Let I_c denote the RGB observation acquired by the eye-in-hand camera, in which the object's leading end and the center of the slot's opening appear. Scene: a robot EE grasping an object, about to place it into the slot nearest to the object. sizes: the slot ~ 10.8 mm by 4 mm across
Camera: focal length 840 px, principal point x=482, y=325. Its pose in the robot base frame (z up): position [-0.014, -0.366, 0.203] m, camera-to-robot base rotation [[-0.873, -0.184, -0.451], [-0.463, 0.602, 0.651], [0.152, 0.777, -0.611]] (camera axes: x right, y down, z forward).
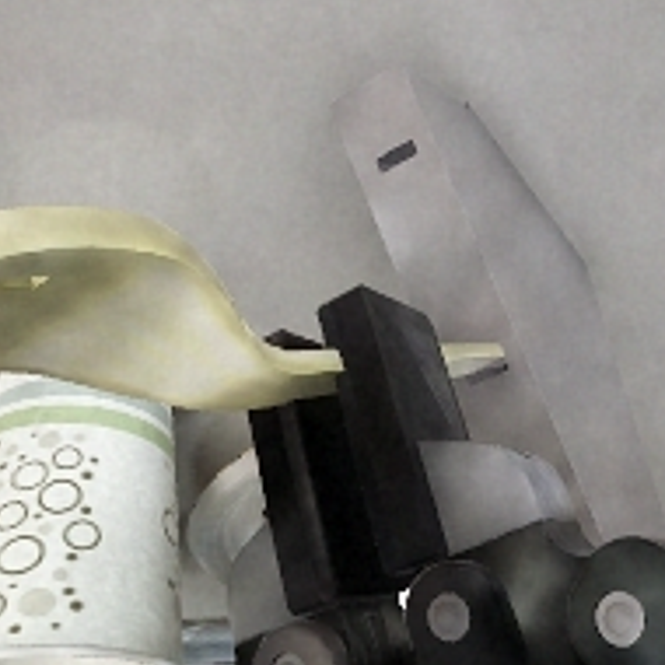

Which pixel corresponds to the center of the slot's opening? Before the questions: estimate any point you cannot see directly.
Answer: x=485, y=370
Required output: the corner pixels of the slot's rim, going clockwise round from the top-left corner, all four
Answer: x=462, y=371, x=502, y=352, x=509, y=369, x=469, y=387
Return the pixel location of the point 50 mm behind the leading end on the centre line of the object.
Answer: x=385, y=367
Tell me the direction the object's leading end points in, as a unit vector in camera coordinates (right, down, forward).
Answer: [0.31, 0.01, 0.95]
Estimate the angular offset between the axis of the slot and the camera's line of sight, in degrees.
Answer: 19°
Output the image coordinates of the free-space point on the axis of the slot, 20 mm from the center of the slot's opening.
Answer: x=454, y=375
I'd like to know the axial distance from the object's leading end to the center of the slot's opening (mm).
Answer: 12.0 mm
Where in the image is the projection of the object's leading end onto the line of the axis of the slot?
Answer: x=467, y=373
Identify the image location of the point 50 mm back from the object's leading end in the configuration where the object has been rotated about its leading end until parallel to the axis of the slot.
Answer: x=380, y=371
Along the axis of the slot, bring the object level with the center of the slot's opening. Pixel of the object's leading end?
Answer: x=501, y=356
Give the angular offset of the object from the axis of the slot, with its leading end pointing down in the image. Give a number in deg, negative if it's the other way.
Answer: 1
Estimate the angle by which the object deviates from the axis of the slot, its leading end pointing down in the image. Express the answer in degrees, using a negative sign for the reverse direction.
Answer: 1
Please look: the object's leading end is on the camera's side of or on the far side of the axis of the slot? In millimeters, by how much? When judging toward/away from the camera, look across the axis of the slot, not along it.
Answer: camera's side, 4.1 mm
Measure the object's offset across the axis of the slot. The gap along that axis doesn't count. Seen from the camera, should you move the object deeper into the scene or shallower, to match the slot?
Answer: Deeper
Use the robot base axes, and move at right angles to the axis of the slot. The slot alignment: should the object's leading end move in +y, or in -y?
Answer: +y
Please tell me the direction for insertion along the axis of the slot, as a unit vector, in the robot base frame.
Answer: [-0.71, 0.46, -0.53]
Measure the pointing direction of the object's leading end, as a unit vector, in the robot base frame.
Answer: [-0.70, 0.48, -0.53]
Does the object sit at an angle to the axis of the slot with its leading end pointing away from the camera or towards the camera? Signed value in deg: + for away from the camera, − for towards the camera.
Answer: 1
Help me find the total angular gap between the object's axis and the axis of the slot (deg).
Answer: 1°
